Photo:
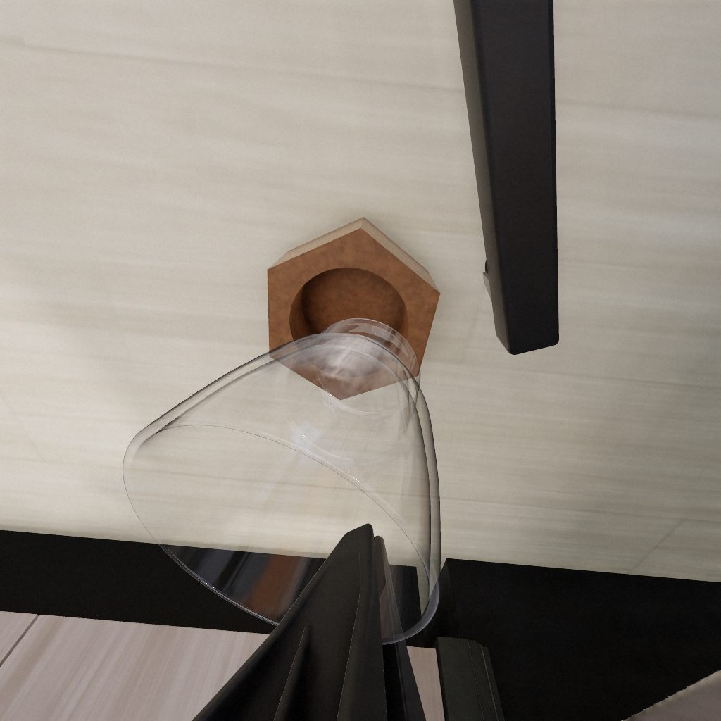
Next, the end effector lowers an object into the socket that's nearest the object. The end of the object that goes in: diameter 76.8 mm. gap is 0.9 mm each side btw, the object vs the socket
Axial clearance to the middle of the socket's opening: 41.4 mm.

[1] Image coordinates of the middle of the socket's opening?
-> (348, 327)
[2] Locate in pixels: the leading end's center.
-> (364, 369)
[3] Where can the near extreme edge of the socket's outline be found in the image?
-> (354, 267)
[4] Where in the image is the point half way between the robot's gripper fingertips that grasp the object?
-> (363, 536)
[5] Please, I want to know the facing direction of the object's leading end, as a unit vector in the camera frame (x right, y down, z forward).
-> [0.27, -0.47, 0.84]
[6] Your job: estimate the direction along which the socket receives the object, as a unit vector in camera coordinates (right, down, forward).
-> [0.04, -0.51, 0.86]
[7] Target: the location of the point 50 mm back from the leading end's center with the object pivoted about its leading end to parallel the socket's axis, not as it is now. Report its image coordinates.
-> (361, 433)
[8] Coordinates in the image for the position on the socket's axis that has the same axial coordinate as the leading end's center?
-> (343, 359)
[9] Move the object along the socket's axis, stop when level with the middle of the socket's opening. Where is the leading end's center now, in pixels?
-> (366, 336)
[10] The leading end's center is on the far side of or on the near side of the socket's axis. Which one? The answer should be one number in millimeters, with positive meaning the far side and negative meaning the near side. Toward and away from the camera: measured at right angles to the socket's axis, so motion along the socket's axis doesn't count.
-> 5
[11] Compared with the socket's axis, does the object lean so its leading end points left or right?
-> right
